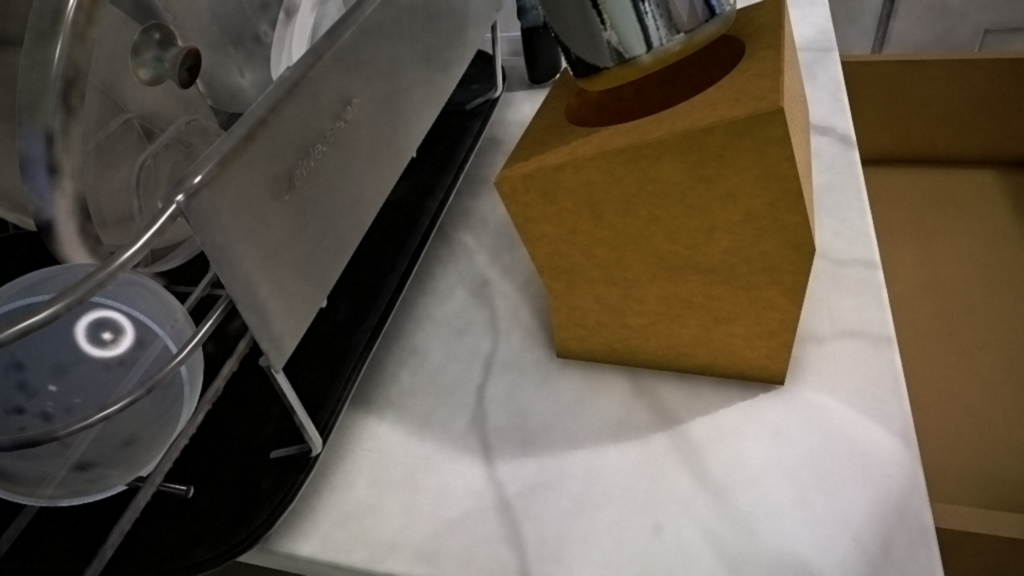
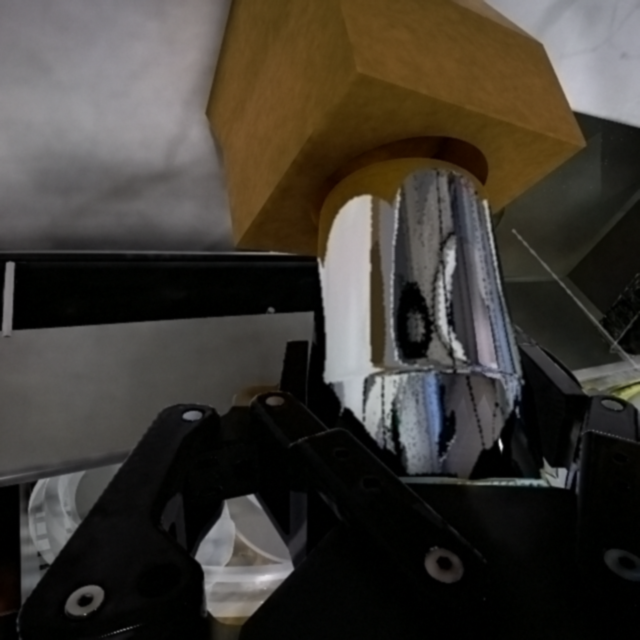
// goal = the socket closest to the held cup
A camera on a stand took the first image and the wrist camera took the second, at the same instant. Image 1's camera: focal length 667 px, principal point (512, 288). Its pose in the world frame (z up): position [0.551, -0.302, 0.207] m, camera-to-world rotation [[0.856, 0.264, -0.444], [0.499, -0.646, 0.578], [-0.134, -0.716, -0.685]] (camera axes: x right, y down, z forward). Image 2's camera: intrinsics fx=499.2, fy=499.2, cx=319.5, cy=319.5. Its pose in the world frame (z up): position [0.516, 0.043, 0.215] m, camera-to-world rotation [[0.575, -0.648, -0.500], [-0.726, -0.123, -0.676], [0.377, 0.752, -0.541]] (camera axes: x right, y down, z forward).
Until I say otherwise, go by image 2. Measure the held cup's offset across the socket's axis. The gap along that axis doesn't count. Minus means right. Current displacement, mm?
-0.7 mm
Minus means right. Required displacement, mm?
0.7 mm
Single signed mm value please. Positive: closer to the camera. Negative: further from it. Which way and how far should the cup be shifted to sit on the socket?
-4.7
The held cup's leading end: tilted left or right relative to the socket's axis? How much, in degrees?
Right, 10 deg
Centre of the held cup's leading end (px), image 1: (657, 58)
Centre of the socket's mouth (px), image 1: (650, 78)
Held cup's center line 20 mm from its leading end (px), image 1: (636, 1)
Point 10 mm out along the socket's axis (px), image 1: (641, 52)
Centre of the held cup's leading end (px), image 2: (401, 203)
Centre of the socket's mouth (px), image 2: (398, 198)
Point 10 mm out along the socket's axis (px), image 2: (404, 222)
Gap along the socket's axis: 5.3 mm
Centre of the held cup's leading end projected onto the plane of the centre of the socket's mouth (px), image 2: (398, 191)
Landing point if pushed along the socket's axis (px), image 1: (662, 72)
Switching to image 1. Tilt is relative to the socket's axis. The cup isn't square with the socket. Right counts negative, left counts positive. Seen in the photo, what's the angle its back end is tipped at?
3°
